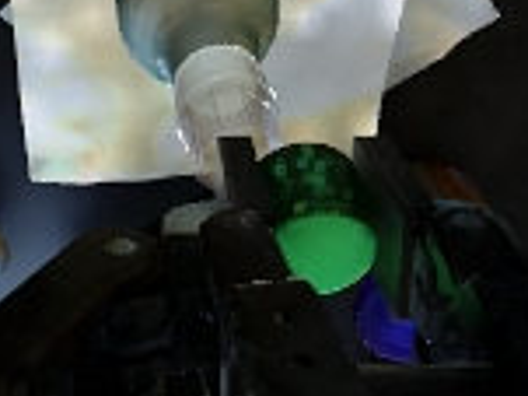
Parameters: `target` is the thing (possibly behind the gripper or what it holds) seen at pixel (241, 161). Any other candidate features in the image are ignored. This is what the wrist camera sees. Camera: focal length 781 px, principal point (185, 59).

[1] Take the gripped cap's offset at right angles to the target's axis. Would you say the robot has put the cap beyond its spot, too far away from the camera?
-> Yes

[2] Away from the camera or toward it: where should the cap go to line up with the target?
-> Toward it

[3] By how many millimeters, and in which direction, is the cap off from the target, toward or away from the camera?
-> 4 mm away from the camera

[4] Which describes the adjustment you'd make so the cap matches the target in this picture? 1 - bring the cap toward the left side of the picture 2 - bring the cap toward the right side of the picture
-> 1

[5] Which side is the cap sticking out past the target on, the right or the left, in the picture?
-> right

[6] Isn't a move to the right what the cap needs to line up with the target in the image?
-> No
